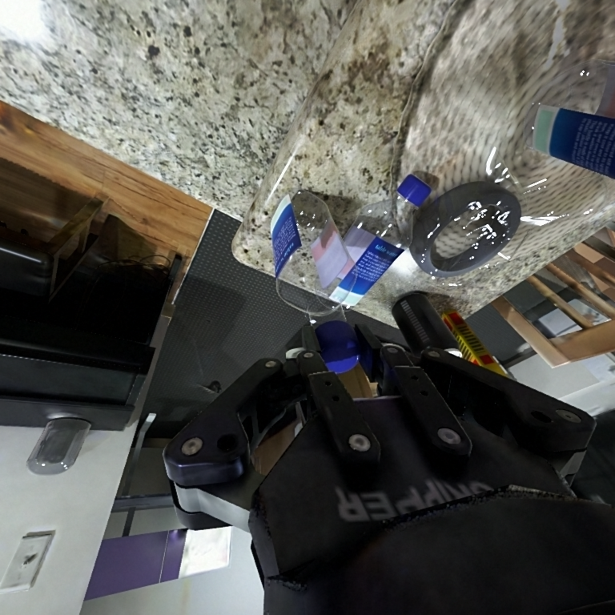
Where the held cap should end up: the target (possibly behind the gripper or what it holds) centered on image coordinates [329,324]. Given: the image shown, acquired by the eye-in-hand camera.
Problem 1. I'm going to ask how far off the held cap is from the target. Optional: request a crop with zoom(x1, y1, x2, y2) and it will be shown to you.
zoom(280, 300, 380, 400)
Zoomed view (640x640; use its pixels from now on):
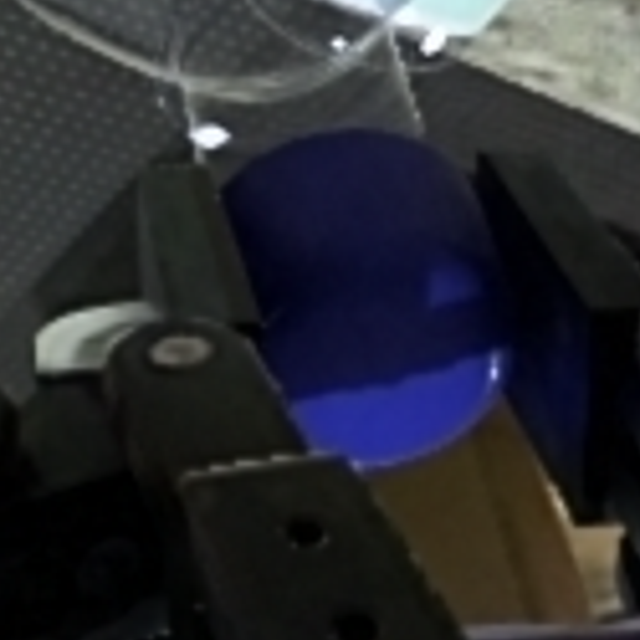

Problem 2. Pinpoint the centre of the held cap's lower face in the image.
(336, 243)

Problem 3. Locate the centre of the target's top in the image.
(312, 154)

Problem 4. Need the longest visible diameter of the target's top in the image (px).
225 px

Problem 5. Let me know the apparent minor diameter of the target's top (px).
138 px

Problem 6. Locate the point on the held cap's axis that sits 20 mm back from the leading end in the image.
(374, 378)

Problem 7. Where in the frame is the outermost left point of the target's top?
(202, 184)

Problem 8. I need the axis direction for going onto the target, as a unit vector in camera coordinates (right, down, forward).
[-0.16, -0.72, 0.68]

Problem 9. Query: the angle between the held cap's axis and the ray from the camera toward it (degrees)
42°

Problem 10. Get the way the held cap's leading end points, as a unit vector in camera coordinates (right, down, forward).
[-0.10, -0.55, 0.83]

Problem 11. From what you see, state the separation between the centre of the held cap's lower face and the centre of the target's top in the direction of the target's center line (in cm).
1.23 cm

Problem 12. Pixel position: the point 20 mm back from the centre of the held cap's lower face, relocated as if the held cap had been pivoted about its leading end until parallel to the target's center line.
(382, 406)

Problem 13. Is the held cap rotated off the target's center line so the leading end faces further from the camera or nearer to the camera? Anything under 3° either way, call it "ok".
Further

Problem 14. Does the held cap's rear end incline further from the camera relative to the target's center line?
No
